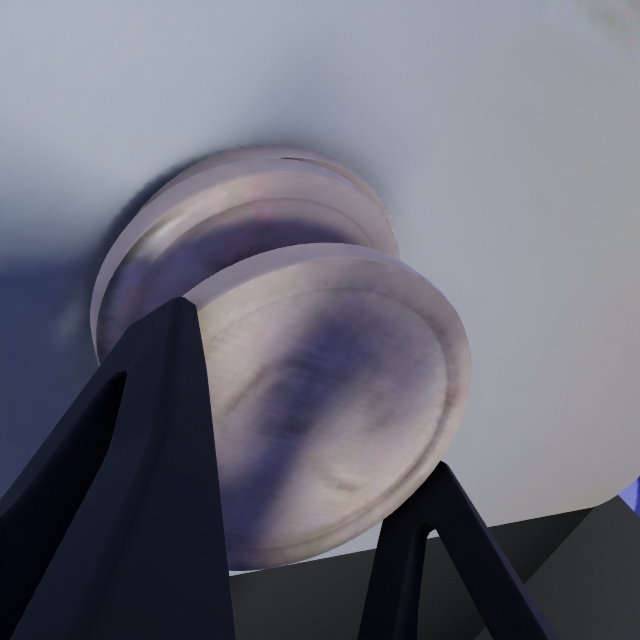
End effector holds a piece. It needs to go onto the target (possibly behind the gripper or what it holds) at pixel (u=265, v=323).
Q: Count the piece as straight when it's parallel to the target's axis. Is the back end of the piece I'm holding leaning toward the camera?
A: Yes.
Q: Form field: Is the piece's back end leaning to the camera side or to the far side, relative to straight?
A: The back end leans 9° to the camera side.
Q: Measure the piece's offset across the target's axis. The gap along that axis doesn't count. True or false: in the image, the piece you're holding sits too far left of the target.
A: True
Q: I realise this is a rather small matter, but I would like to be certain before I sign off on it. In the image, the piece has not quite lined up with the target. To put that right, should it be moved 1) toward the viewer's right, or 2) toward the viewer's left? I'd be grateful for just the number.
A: 1
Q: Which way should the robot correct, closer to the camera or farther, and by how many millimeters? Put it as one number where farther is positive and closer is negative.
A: -3.9 mm
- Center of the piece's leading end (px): (298, 410)
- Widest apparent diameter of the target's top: 325 px
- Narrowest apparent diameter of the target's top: 242 px
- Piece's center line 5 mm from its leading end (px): (306, 424)
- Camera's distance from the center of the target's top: 13.6 cm
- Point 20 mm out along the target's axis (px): (296, 376)
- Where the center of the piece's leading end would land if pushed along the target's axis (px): (259, 340)
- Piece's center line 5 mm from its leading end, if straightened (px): (307, 427)
